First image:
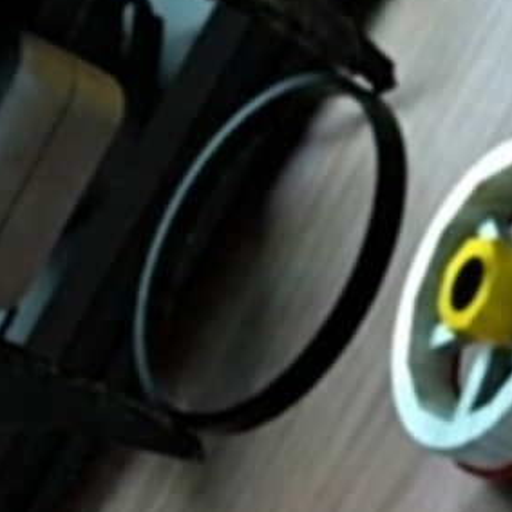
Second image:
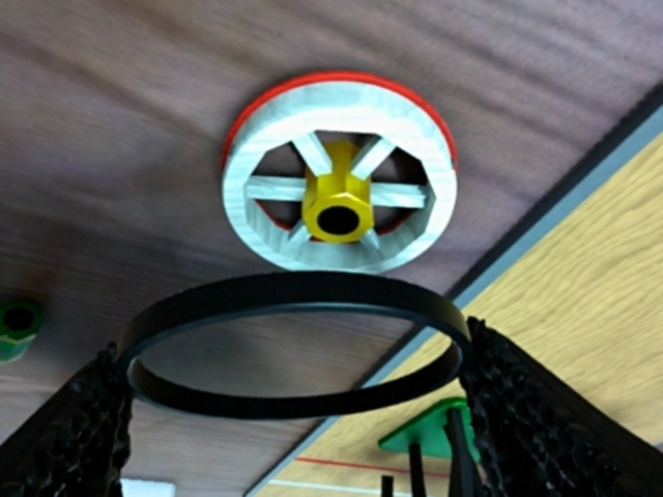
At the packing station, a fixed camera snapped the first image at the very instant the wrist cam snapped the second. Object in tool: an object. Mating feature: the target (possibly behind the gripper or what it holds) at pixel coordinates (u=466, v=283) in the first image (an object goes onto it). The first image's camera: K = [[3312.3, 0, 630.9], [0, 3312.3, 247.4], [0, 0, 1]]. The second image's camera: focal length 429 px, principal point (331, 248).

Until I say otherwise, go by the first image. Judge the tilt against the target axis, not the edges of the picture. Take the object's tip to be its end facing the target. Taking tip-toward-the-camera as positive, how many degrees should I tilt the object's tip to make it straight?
6 degrees
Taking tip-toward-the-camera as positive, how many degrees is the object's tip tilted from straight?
-6 degrees
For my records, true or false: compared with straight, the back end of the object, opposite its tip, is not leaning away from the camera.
True
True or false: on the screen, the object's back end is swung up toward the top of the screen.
True
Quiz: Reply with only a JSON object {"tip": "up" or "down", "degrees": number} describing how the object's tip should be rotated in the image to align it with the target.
{"tip": "up", "degrees": 5}
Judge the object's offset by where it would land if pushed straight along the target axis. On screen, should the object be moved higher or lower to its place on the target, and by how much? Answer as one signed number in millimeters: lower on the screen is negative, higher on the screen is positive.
+8.2 mm
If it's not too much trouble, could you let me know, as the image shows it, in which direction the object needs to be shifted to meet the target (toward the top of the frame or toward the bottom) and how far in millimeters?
Toward the top of the frame, 8.2 mm
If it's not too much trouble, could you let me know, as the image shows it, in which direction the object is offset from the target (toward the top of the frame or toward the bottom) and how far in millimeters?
Toward the bottom of the frame, 8.2 mm
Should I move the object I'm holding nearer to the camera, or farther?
I should move it farther.
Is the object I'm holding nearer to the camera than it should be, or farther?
It's nearer than it should be.
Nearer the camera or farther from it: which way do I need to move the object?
Farther from it.
